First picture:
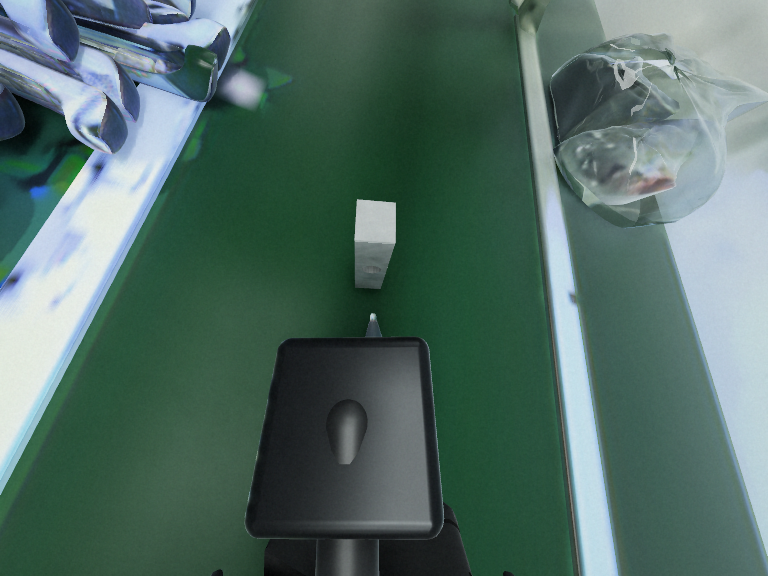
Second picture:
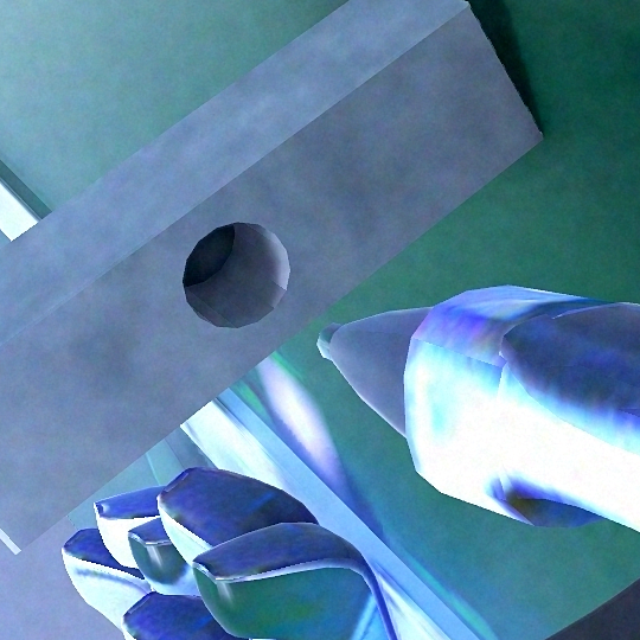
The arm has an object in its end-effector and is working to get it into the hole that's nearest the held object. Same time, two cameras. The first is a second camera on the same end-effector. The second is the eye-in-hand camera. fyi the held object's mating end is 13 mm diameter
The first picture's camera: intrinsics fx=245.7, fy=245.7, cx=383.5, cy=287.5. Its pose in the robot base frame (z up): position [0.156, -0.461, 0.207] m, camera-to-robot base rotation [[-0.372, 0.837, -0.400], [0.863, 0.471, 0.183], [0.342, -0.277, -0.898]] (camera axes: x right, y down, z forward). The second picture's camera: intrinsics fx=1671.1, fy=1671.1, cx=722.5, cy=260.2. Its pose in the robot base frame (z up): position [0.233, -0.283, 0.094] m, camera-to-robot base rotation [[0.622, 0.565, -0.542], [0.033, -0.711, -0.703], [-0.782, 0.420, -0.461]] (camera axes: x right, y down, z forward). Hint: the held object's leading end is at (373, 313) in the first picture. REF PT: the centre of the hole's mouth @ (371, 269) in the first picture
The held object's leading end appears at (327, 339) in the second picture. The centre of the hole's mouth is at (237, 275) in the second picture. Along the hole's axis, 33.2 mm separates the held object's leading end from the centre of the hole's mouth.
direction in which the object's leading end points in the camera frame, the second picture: [-0.66, -0.12, 0.74]
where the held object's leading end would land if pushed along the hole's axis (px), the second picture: (224, 265)
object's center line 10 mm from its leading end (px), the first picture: (373, 328)

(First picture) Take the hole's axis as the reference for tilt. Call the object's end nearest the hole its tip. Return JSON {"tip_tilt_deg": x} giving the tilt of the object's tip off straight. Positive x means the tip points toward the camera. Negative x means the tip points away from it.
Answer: {"tip_tilt_deg": 9}
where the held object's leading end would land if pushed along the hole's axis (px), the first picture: (374, 269)

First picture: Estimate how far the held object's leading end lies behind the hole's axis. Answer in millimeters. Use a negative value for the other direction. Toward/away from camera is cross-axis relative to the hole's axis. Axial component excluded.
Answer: 0

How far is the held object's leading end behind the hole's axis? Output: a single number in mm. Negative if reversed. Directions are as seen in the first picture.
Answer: 0
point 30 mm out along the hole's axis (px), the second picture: (330, 342)
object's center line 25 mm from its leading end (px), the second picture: (444, 376)
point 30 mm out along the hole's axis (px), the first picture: (370, 309)

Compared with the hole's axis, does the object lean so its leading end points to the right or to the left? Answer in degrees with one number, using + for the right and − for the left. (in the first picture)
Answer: -3

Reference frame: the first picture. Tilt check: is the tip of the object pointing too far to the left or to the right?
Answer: left

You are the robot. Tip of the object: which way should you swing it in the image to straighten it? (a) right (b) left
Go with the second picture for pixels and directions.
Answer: a

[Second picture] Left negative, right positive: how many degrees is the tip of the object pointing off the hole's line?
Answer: -6°
